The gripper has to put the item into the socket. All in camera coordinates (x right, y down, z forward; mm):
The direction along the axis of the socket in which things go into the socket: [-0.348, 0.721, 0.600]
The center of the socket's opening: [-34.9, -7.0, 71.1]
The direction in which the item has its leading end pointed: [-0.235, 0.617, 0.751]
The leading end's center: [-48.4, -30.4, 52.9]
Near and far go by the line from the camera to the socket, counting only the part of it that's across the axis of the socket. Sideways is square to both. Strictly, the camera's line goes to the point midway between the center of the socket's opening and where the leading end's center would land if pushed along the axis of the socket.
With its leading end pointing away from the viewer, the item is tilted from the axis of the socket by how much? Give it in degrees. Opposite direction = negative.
7
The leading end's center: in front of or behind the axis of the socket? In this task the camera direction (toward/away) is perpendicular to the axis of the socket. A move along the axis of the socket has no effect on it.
Behind
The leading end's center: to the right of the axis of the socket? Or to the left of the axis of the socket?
Left
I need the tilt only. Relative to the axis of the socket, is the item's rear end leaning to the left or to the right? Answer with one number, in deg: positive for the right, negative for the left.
-10
